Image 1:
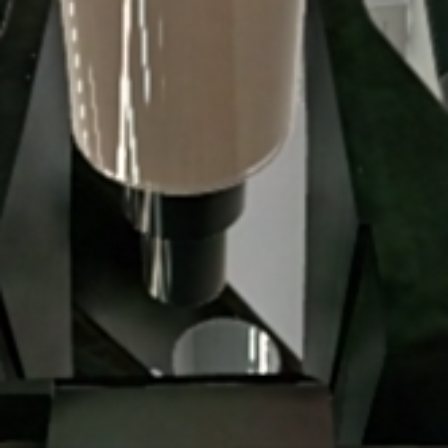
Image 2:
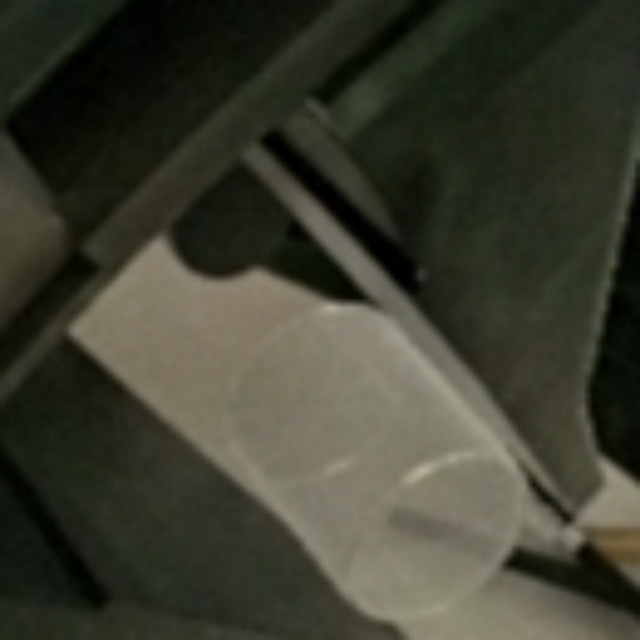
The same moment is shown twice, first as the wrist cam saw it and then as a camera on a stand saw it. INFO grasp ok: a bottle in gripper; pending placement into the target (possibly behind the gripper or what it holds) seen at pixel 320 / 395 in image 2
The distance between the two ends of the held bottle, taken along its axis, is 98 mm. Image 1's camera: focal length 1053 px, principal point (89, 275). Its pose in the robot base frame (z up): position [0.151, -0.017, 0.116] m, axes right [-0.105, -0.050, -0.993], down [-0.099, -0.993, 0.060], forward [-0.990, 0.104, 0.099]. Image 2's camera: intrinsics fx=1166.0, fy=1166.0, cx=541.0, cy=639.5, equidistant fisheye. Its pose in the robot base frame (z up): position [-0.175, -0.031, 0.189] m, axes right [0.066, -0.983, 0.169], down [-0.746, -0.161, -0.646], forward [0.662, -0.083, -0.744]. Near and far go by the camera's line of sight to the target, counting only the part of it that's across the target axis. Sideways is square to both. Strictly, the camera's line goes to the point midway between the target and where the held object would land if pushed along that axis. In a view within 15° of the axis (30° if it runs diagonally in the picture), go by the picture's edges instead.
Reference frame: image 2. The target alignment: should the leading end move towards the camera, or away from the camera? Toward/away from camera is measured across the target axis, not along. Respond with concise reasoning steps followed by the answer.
Image 2: leading end at (234, 226), target at (320, 395)
Image 1: leading end at (185, 279), target at (225, 359)
Let g be the gap along the axis, d the offset away from image 2's camera, and s the offset to the right in image 2
s ≈ 5.2 mm
In image 2 it looks 22.7 mm out along the axis: 0.68 g - 0.73 d + 0.02 s = 22.7
In image 1 it looks -8.6 mm across the axis (right is positive): 0.88 d - 0.47 s = -8.6
Solving: g = 25.7 mm, d = -7.0 mm
Answer: Away
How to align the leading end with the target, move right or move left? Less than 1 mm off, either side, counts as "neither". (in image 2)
Left
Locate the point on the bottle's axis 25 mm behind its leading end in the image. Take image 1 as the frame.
(183, 182)
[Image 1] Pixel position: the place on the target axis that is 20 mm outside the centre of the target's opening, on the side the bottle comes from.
(228, 296)
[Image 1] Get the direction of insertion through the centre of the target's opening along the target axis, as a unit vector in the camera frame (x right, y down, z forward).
[0.06, 0.69, 0.72]
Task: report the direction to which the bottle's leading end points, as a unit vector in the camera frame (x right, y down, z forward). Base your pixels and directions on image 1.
[0.07, 0.70, 0.71]
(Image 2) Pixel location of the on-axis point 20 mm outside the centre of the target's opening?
(248, 309)
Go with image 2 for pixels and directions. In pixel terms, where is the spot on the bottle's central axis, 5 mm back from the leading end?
(218, 209)
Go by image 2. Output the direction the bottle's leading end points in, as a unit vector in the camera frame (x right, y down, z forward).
[0.57, 0.66, -0.49]
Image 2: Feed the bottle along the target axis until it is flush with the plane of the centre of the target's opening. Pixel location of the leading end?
(325, 326)
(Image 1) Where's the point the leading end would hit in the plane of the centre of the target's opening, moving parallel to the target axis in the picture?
(184, 361)
